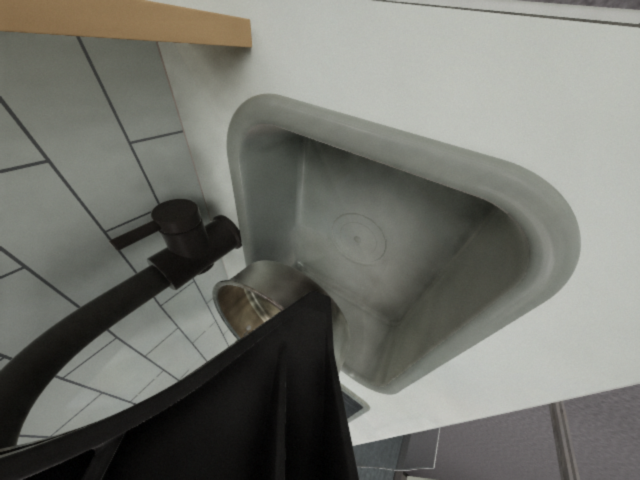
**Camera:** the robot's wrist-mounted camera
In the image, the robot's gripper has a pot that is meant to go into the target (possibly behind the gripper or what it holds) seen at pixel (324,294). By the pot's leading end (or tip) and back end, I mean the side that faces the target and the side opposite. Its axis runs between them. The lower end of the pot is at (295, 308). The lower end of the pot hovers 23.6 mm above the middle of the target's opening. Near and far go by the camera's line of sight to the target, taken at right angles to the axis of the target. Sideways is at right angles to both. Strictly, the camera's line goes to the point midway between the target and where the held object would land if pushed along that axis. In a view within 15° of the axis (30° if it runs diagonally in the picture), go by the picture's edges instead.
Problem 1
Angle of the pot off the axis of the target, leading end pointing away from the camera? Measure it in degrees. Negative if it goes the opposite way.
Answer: 3.7
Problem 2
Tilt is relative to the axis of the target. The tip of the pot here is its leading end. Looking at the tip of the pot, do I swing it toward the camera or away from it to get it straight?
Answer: Toward
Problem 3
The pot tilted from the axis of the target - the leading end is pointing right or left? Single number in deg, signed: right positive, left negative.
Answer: -0.7
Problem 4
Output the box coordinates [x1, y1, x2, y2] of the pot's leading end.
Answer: [250, 259, 349, 350]
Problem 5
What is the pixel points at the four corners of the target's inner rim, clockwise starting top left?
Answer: (224, 105), (598, 235), (377, 394), (258, 308)
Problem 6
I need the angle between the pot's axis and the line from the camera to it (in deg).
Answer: 62.9°
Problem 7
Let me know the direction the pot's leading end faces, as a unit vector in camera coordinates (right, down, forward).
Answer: [0.50, -0.51, 0.70]
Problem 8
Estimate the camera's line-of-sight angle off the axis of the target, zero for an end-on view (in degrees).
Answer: 59.4°
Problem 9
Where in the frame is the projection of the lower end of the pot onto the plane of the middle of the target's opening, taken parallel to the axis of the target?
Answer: (313, 285)
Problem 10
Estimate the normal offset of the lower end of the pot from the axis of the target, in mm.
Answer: 10.6 mm
